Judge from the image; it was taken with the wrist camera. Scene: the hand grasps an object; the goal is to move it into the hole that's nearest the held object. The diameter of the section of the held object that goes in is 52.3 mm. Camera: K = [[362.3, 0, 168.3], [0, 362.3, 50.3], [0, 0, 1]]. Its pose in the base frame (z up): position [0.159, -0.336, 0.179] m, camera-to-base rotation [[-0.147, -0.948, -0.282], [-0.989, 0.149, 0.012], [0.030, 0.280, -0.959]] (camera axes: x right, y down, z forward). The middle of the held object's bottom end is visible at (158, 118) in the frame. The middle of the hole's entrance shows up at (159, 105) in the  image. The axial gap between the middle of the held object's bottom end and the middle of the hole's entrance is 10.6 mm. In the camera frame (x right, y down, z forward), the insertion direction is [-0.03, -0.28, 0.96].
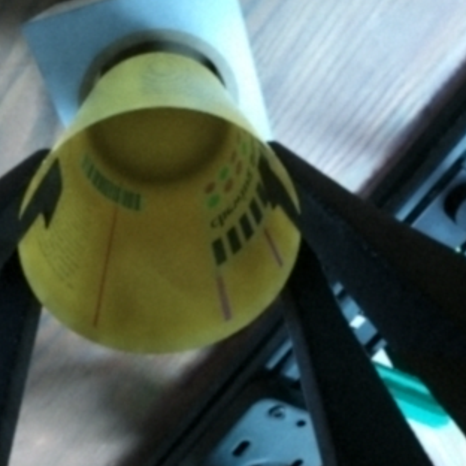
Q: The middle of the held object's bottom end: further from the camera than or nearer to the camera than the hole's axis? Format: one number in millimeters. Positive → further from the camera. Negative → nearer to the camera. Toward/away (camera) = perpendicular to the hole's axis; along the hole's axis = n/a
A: 0.5
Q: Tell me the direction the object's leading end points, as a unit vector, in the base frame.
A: [-0.11, 0.02, -0.99]
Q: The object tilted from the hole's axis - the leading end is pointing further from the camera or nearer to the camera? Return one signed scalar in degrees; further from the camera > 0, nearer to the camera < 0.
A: 6
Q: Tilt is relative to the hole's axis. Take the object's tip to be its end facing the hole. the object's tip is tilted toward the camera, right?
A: no
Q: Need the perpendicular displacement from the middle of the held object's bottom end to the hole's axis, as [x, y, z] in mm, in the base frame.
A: [0.4, -0.4, 0.0]
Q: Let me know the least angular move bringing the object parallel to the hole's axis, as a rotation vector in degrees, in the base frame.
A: [-1, -6, 0]
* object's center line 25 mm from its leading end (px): (159, 149)
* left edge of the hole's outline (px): (89, 105)
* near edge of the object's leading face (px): (157, 53)
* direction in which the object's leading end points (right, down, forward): [-0.04, -0.17, 0.98]
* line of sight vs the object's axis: 20°
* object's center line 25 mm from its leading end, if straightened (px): (158, 157)
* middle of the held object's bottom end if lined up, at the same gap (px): (159, 117)
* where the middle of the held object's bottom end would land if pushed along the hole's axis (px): (158, 106)
